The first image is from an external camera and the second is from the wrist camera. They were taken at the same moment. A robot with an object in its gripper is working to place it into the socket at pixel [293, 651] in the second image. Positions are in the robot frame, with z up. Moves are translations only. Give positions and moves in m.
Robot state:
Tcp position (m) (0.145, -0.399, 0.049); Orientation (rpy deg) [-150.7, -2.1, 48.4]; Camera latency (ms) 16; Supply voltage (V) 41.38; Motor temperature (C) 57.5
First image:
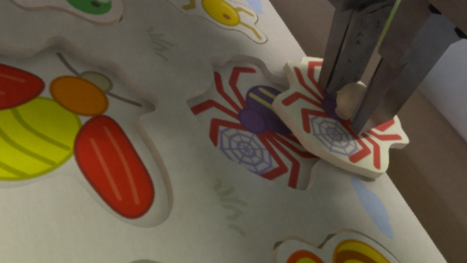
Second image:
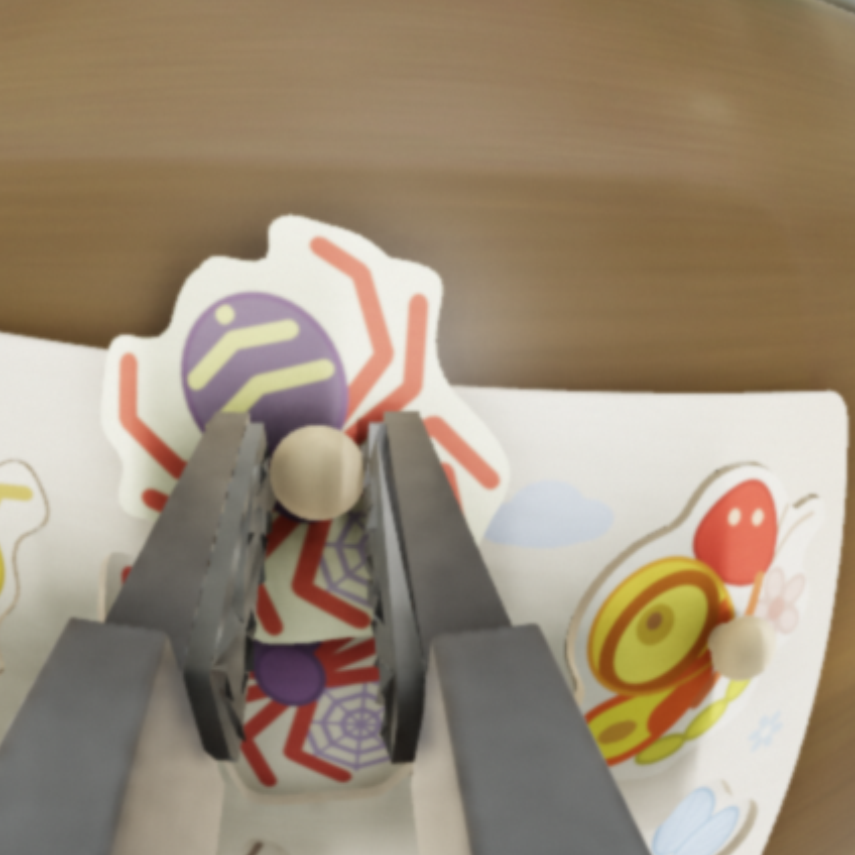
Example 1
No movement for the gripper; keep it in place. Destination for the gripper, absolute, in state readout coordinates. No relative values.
(0.145, -0.399, 0.049)
